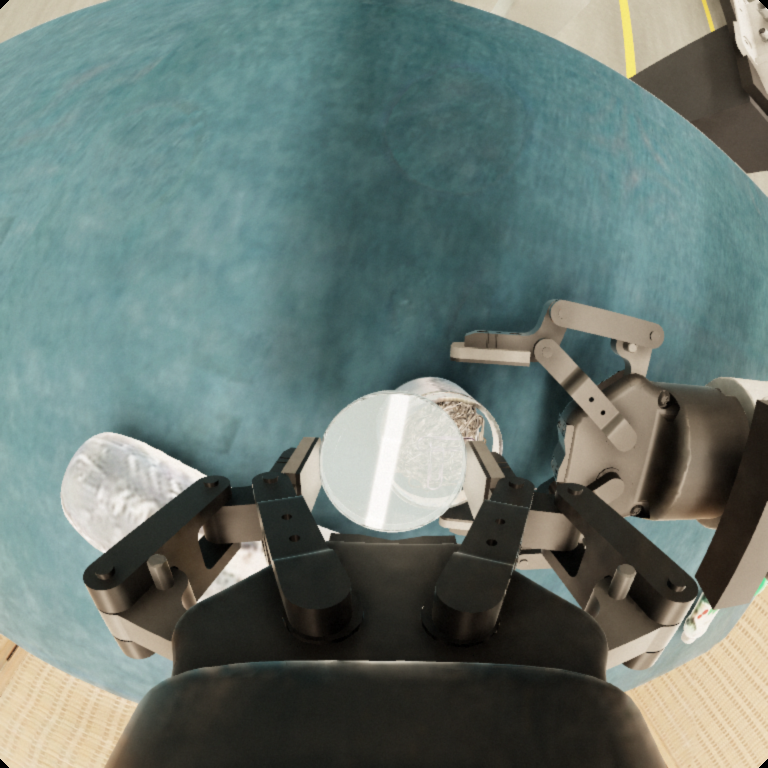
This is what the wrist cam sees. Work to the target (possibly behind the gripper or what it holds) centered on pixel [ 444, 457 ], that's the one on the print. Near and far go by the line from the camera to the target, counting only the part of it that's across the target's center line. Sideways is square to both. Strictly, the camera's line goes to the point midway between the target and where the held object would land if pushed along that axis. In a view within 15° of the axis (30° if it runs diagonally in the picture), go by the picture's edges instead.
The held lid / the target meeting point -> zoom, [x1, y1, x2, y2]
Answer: [230, 250, 610, 630]
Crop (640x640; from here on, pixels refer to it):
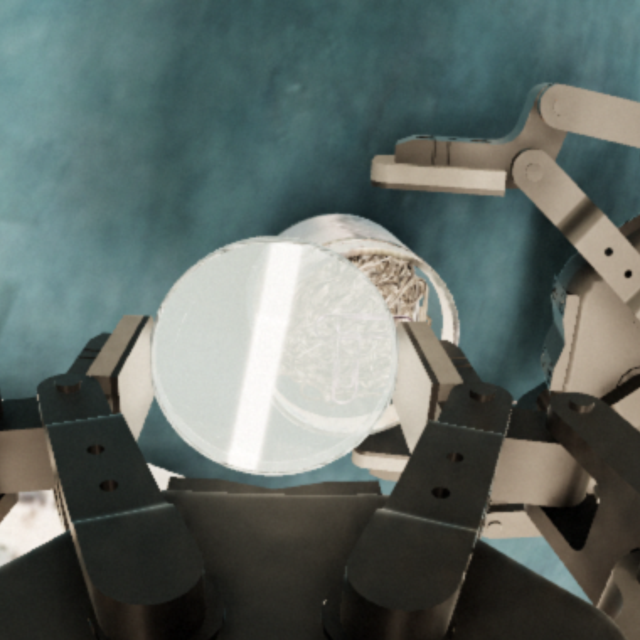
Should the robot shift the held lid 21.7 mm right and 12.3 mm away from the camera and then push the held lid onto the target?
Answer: No. Swing the held lid's tail end 4° right and 10° away from the camera, pivoting on its leading end. Then make that move, and guide it straight on.
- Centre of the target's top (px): (362, 349)
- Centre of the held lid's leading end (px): (274, 356)
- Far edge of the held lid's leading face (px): (318, 454)
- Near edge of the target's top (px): (324, 257)
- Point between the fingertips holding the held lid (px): (274, 358)
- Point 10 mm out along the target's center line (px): (371, 366)
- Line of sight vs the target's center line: 30°
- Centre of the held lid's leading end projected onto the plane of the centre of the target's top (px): (271, 344)
